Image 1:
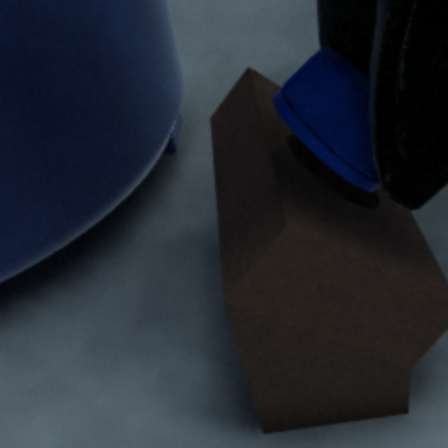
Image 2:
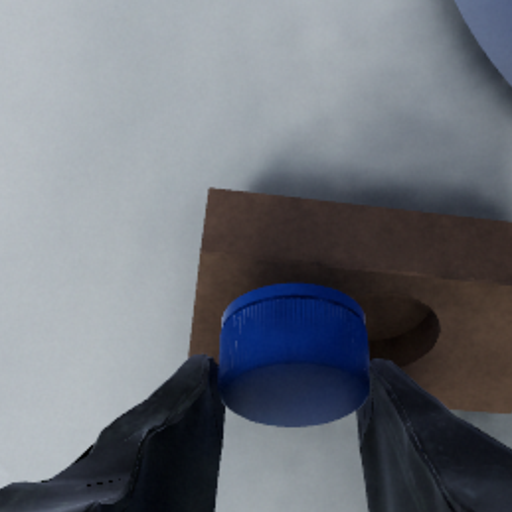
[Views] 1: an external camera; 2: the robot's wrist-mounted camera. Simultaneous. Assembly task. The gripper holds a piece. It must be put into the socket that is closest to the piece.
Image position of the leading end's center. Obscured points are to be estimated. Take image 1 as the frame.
[326, 143]
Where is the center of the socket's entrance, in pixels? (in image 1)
[335, 170]
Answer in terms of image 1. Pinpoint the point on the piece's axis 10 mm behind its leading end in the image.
[357, 111]
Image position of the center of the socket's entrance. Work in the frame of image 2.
[376, 334]
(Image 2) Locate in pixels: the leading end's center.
[293, 323]
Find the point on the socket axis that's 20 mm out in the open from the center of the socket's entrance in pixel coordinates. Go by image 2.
[386, 412]
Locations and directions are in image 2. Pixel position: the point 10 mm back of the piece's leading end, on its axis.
[294, 369]
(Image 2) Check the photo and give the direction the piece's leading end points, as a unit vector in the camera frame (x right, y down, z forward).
[-0.01, -0.70, 0.71]
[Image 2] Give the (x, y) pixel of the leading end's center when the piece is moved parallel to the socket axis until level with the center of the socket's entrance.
[292, 278]
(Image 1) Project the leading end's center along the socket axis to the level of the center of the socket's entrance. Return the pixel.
[293, 184]
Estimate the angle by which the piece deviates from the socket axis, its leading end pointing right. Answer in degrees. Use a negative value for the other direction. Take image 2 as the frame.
1
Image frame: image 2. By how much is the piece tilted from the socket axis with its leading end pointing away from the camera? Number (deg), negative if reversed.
-7
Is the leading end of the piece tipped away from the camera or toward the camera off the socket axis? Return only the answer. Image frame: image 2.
toward
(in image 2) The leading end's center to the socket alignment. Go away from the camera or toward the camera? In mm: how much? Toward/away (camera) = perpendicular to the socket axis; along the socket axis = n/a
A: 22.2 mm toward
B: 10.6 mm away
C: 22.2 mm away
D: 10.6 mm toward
C
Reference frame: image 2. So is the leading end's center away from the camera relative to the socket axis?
no
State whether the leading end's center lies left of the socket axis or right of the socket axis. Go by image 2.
left
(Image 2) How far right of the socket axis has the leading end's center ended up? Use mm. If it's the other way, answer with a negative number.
-17.9
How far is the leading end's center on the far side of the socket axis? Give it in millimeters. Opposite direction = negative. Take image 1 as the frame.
-27.9
